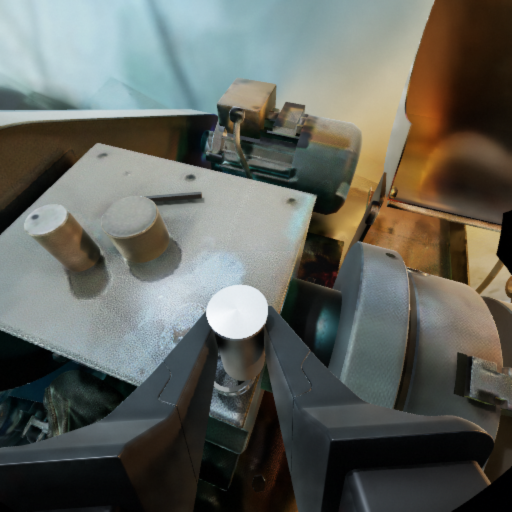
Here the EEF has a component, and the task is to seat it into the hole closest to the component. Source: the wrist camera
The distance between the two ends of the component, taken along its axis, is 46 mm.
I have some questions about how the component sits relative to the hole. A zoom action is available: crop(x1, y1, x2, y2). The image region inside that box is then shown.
crop(160, 270, 300, 410)
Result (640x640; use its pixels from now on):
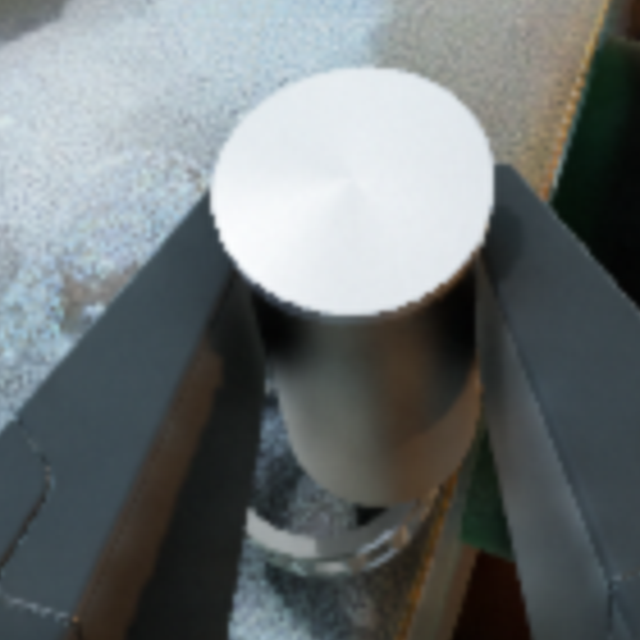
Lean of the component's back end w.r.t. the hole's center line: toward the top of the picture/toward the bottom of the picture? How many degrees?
up, 8 degrees
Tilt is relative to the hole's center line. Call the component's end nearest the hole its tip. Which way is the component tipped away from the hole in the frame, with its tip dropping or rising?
dropping
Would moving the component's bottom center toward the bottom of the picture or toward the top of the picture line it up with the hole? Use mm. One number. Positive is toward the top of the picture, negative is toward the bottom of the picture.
-2
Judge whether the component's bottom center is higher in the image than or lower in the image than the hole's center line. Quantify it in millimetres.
higher, 2 mm
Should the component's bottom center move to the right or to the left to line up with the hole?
left
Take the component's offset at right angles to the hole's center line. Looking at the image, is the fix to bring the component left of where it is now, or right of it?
The fix is to bring it left.
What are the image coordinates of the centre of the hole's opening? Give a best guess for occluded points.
(322, 430)
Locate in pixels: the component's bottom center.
(382, 408)
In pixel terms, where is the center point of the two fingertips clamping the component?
(353, 218)
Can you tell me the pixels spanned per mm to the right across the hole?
9.6
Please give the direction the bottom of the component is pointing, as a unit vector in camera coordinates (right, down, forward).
[0.02, 0.66, 0.75]
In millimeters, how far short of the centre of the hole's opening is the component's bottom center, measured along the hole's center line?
Can't tell exactly from nearly end-on: roughly 0 to 14 mm. A look from the side would settle it.
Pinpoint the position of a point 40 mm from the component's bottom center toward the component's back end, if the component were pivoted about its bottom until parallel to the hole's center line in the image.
(360, 286)
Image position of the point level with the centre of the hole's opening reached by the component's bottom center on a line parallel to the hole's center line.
(383, 413)
